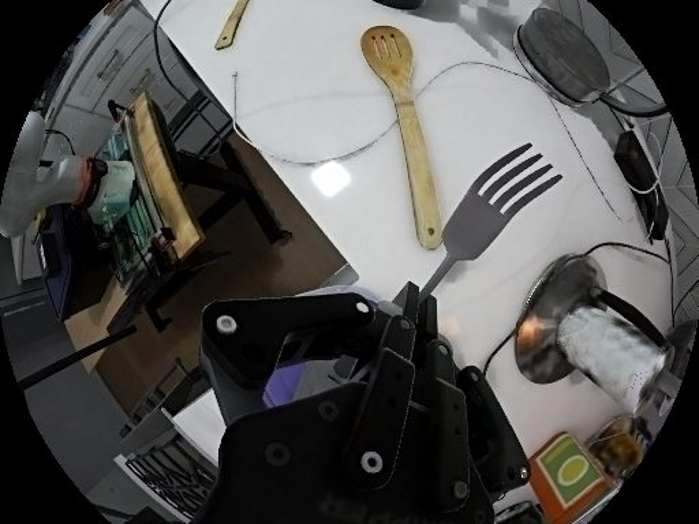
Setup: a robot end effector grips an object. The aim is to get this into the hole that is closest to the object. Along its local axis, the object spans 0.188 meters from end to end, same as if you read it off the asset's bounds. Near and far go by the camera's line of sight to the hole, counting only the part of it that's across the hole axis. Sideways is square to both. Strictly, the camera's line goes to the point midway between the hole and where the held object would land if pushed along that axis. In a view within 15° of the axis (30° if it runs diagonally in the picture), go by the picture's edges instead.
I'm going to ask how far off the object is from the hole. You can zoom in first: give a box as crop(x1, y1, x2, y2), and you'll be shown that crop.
crop(270, 310, 410, 450)
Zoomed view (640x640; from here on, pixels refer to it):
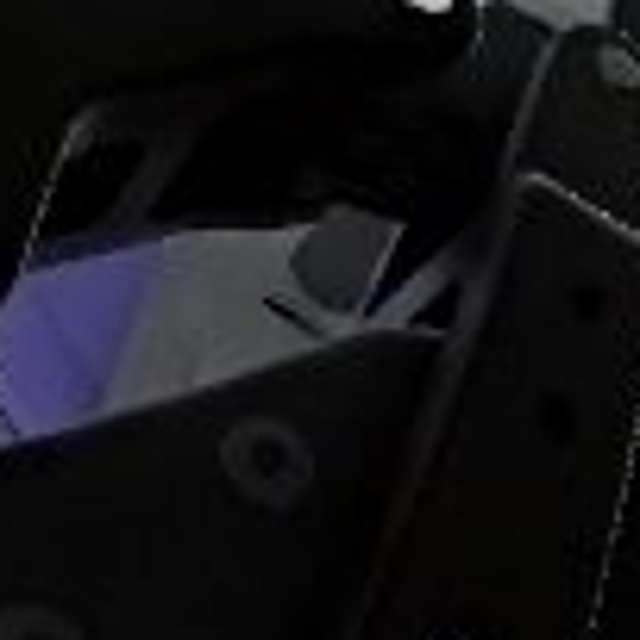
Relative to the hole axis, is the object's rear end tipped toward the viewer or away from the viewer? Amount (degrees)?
Toward, 22°
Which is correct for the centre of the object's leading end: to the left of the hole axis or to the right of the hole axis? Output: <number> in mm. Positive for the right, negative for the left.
-2.8
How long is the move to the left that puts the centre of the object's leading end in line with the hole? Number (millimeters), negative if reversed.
-2.8
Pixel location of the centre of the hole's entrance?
(317, 333)
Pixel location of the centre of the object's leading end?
(324, 304)
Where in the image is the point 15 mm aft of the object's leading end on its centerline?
(365, 266)
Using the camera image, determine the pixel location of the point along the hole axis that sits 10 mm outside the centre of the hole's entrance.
(353, 298)
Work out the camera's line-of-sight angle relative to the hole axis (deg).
58°
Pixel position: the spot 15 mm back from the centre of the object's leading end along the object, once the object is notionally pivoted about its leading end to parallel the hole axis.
(380, 250)
